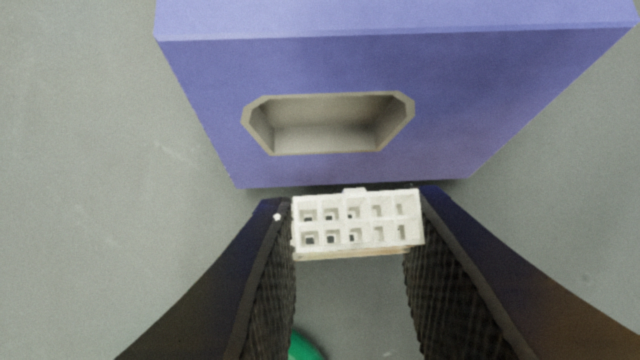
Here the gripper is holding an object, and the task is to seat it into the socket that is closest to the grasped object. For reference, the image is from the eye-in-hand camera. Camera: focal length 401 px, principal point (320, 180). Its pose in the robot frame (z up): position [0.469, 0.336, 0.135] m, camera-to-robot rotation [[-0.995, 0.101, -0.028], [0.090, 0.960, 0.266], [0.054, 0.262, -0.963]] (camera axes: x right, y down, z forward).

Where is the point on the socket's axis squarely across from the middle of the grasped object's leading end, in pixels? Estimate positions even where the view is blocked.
(332, 198)
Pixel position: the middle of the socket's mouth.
(327, 127)
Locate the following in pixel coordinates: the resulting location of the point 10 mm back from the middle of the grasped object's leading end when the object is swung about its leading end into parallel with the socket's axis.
(352, 246)
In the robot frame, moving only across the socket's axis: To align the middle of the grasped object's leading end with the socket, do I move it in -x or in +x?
+x
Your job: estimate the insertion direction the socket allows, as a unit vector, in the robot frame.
[-0.05, -0.82, -0.57]
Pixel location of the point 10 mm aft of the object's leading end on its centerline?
(352, 247)
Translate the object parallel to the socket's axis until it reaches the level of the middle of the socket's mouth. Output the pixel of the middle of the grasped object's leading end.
(342, 126)
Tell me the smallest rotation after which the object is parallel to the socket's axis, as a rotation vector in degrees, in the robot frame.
[7, 0, -1]
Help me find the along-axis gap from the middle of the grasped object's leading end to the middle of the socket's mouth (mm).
16.0
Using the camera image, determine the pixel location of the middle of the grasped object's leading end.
(348, 197)
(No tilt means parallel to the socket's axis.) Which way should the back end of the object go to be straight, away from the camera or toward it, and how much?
Toward the camera, 7 degrees.
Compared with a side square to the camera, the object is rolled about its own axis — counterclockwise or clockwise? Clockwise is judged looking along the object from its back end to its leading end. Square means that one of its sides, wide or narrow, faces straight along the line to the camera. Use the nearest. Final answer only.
clockwise
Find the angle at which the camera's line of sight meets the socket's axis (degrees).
63
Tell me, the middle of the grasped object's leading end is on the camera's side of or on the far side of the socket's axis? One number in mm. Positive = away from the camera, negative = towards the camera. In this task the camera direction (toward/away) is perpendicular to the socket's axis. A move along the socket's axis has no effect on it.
0.0
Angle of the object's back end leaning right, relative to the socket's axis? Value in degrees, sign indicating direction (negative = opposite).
0
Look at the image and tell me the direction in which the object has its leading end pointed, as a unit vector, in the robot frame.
[-0.04, -0.89, -0.46]
